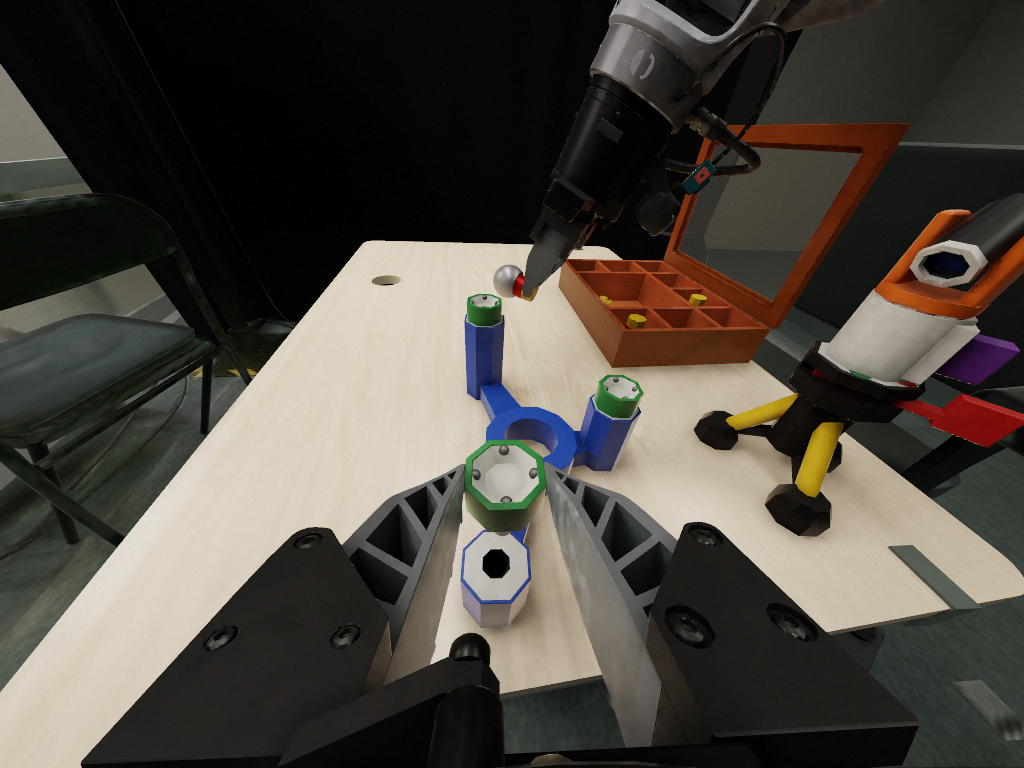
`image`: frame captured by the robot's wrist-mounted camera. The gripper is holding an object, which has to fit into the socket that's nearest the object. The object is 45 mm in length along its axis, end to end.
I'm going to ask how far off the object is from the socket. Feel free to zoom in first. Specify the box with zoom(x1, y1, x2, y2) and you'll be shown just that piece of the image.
zoom(440, 450, 580, 590)
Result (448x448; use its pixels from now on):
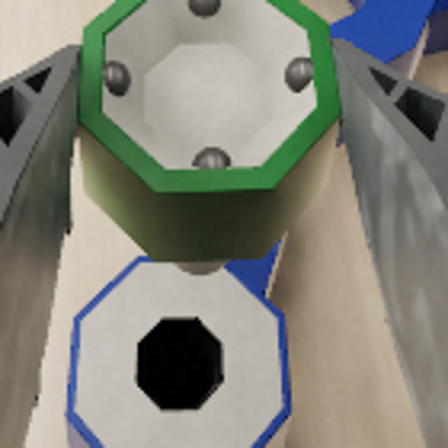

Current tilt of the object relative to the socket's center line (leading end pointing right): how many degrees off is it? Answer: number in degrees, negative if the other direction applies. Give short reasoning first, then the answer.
Leading end at [199, 242]
30 mm back along its center line: [205, 135]
If it were straight, that would be at [209, 126]
The difference has a component of 3.7 px left
At about 7.86 px/mm, that's 3.7 / 7.86 = 0.5 mm
Its back end leans asin(0.5 / 30) = 1° that way, so its leading end points right
So: 1

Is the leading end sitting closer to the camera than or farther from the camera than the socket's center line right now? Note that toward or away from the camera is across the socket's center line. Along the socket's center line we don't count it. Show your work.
Leading end at [199, 242], socket at [179, 362]
Gap along the axis ≈ 32.7 mm
Pushed straight in, it lands at [191, 339]
Its miss has a component of 24.4 px farther from the camera
Scale that way ≈ 6.45 px/mm
Offset = 24.4 / 6.45 = 3.8 mm
So: Farther

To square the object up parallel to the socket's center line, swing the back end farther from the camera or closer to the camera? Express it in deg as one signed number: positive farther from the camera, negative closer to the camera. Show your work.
If it were straight, the object would be seen about 27° from end-on
It's seen about 24° from end-on
Its back end leans 27 - 24 = 3° closer to the camera, so its leading end points farther from the camera
So: 3
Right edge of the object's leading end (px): [235, 245]
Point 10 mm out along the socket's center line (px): [181, 336]
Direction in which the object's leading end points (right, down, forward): [-0.04, 0.75, 0.66]
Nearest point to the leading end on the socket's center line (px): [186, 267]
